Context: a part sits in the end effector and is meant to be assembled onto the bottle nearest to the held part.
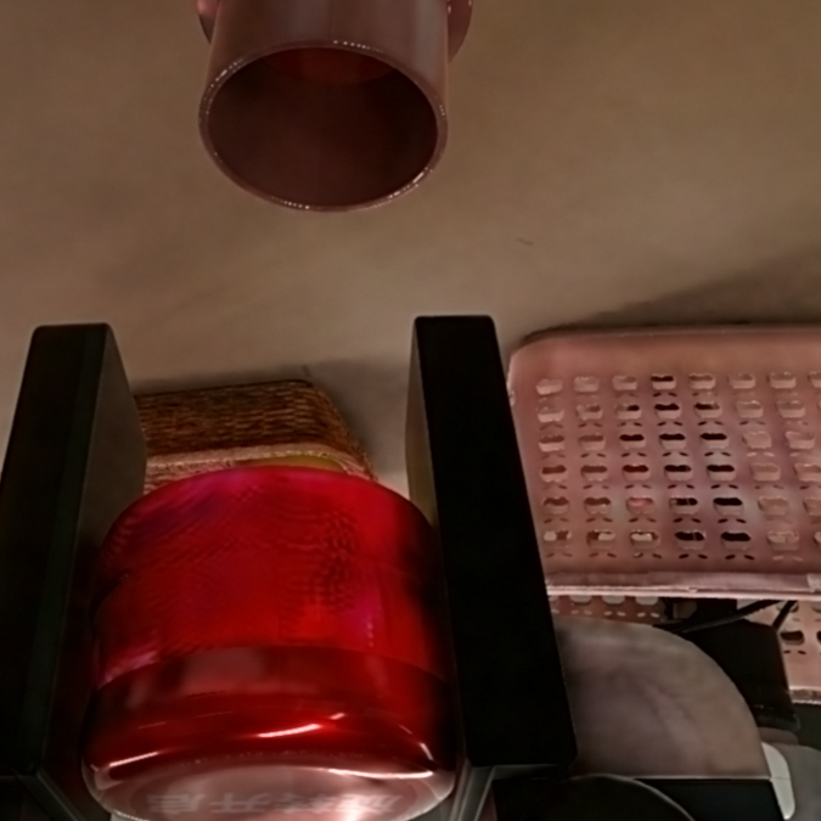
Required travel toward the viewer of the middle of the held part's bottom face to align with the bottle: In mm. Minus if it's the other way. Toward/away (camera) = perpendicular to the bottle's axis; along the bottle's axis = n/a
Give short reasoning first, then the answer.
Leading end at [270, 553], bottle at [321, 136]
Gap along the axis ≈ 36.7 mm
Pushed straight on, it lands at [304, 212]
Its miss has a component of 76.8 px away from the viewer
Scale that way ≈ 6.57 px/mm
Offset = 76.8 / 6.57 = 11.7 mm
=> +11.7

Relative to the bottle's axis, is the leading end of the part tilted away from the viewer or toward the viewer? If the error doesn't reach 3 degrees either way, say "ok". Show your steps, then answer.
If it were straight, the part would be seen about 72° from end-on
It's seen about 63° from end-on
Its rear end leans 72 - 63 = 9° toward the viewer, so its leading end points away from the viewer
=> Away

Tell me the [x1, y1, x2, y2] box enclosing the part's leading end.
[101, 462, 438, 623]

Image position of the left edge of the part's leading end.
[102, 552]

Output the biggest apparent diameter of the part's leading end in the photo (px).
336 px

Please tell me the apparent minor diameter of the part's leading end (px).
161 px

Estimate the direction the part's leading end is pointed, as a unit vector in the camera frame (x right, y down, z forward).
[-0.02, -0.74, 0.67]

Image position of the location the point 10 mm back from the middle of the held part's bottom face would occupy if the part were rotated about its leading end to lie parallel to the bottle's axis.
[258, 678]

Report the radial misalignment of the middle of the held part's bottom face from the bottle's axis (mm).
11.7 mm
